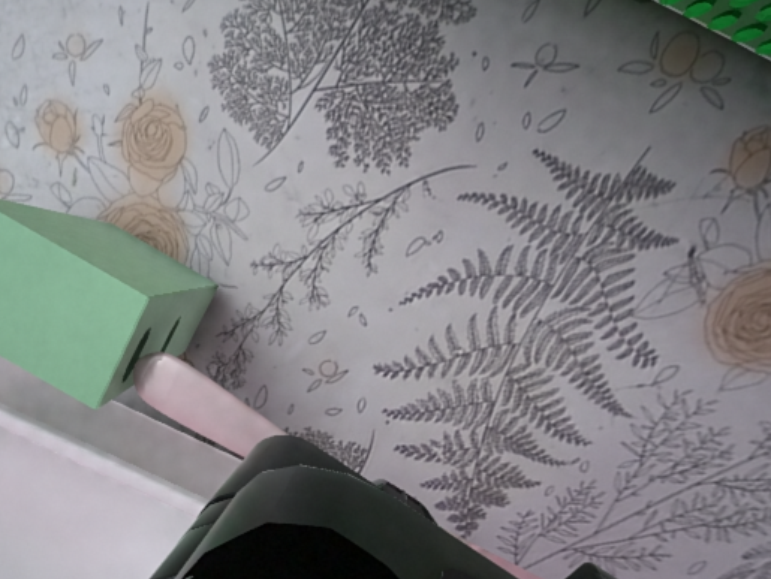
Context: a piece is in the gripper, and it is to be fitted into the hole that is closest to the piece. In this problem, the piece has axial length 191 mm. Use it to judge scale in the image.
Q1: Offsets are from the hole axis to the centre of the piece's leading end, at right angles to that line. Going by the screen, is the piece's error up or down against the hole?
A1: The error is down on the screen.
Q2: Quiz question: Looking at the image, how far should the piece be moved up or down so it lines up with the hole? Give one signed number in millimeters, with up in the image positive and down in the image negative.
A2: +2 mm
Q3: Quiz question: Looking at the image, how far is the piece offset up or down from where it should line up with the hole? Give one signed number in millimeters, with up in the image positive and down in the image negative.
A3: -2 mm
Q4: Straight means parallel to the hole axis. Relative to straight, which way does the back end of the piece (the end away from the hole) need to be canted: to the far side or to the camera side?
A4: Far side
